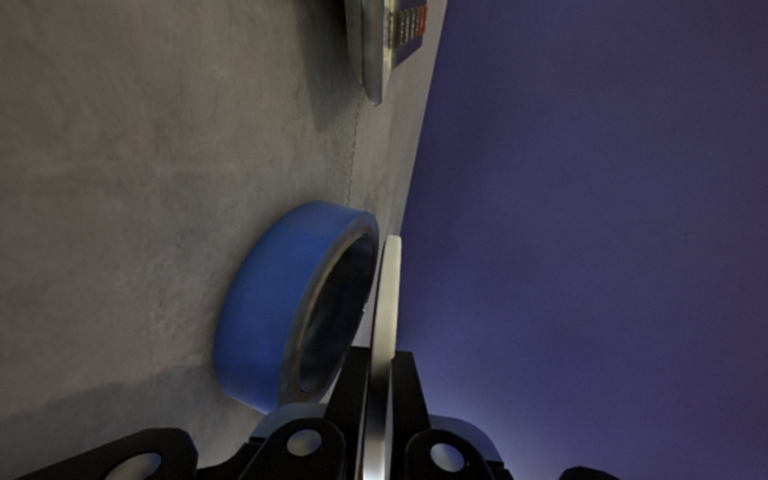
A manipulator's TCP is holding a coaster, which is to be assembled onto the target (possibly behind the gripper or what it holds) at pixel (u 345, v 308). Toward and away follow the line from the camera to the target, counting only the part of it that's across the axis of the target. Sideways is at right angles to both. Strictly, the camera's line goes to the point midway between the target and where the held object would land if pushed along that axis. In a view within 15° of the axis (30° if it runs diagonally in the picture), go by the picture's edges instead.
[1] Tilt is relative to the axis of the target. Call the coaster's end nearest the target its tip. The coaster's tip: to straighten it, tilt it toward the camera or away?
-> Away, by 4°.
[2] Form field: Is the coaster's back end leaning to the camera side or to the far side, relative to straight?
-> The back end leans 4° to the far side.
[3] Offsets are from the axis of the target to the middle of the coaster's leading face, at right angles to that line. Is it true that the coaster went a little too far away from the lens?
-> Yes
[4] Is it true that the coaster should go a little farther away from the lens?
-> No
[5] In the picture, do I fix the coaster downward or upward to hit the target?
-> Fix it upward in the picture.
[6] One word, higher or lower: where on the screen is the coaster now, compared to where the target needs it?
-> lower
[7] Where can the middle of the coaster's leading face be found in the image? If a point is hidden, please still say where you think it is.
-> [377, 337]
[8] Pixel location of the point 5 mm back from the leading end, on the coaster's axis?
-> [387, 338]
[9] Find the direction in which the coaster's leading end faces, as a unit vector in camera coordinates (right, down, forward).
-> [-1.00, -0.08, 0.06]
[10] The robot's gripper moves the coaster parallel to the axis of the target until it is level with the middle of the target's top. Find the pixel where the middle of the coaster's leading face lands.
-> [345, 325]
